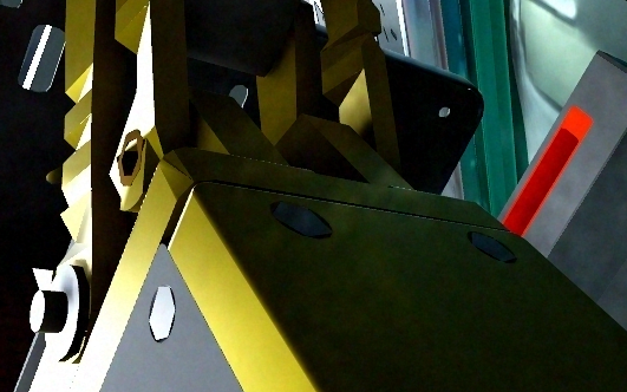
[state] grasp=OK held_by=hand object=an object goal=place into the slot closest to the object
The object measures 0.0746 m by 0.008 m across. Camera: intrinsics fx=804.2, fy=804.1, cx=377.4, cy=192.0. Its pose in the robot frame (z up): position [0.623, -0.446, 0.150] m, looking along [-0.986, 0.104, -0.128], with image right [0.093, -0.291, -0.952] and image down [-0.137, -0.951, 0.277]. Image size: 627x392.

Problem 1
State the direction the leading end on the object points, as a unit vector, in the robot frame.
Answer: [-0.52, -0.34, -0.78]

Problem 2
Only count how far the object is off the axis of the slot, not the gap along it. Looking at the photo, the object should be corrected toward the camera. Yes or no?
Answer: No

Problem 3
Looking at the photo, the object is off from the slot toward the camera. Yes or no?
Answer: Yes

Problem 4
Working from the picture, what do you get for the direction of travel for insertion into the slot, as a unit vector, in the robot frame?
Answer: [-0.47, -0.39, -0.79]

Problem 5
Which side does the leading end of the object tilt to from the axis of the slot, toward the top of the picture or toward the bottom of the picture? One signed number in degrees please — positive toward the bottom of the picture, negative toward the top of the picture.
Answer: -1

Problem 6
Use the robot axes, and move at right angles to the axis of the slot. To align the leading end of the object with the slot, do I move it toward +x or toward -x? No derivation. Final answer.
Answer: -x

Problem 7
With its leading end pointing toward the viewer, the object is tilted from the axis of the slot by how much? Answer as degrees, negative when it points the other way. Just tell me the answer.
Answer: -4

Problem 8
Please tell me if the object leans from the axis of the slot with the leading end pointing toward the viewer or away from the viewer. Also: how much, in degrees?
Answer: 4 degrees away

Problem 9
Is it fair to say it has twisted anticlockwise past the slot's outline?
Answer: Yes

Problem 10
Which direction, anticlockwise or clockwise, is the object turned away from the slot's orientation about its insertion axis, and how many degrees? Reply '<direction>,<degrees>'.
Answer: anticlockwise,2

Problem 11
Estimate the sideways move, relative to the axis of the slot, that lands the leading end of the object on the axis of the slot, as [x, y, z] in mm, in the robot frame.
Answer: [-3.0, -2.4, 2.9]
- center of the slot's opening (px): (508, 235)
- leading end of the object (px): (428, 201)
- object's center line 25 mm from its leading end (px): (359, 185)
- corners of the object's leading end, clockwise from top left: (474, 94), (489, 107), (385, 300), (373, 285)
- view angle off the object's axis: 51 degrees
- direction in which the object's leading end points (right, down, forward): [0.79, 0.18, 0.58]
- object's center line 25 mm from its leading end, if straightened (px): (356, 182)
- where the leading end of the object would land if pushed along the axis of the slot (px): (517, 224)
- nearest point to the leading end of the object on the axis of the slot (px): (419, 213)
